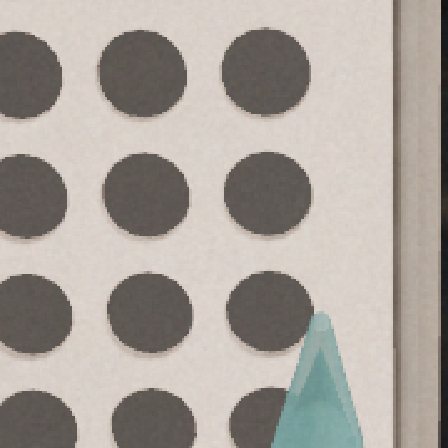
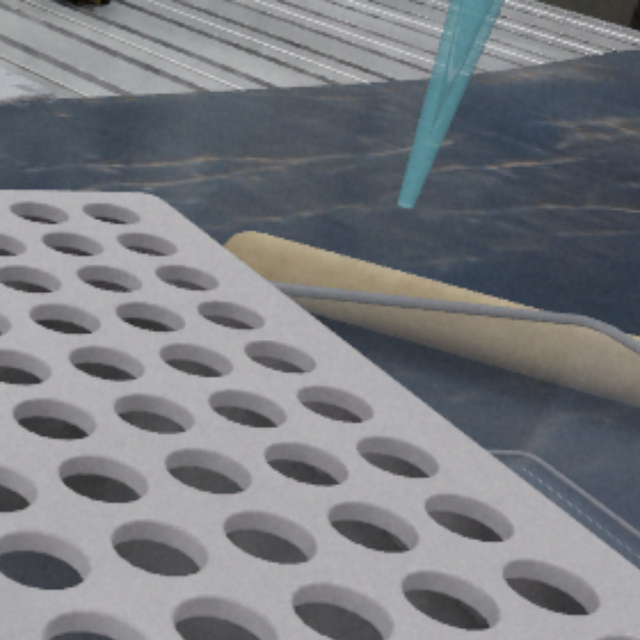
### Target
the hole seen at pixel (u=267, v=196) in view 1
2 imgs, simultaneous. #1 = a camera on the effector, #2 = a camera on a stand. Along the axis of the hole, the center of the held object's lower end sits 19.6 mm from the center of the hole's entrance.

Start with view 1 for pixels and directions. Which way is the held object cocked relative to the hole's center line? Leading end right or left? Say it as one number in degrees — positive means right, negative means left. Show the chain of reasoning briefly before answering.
Leading end at (320, 321)
20 mm back along its center line: (319, 397)
If it were straight, that would be at (320, 388)
The difference has a component of 1.3 px left
At about 14.04 px/mm, that's 1.3 / 14.04 = 0.1 mm
Its tail end leans asin(0.1 / 20) = 0° that way
=> 0
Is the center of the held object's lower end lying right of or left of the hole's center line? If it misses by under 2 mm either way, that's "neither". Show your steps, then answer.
Leading end at (320, 321), hole at (267, 196)
Gap along the axis ≈ 19.6 mm
Pushed straight in, it lands at (320, 267)
Its miss has a component of 53.1 px right
Scale that way ≈ 11.52 px/mm
Offset = 53.1 / 11.52 = 4.6 mm
=> Right
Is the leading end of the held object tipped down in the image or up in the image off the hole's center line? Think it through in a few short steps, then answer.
Leading end at (320, 321)
20 mm back along its center line: (319, 397)
If it were straight, that would be at (320, 388)
The difference has a component of 8.5 px down in the image
At about 13.53 px/mm, that's 8.5 / 13.53 = 0.6 mm
Its tail end leans asin(0.6 / 20) = 2° that way, so its leading end points up in the image
=> Up
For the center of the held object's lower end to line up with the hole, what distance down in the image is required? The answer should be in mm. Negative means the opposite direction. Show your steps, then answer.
Leading end at (320, 321), hole at (267, 196)
Gap along the axis ≈ 19.6 mm
Pushed straight in, it lands at (320, 267)
Its miss has a component of 70.7 px down in the image
Scale that way ≈ 11.33 px/mm
Offset = 70.7 / 11.33 = 6.2 mm
=> -6.2
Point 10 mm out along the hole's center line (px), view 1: (264, 219)
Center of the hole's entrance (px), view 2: (280, 356)
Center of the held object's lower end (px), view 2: (405, 205)
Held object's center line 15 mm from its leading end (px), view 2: (458, 52)
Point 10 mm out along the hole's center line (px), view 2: (305, 270)
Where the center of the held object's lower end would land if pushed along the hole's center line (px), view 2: (347, 381)
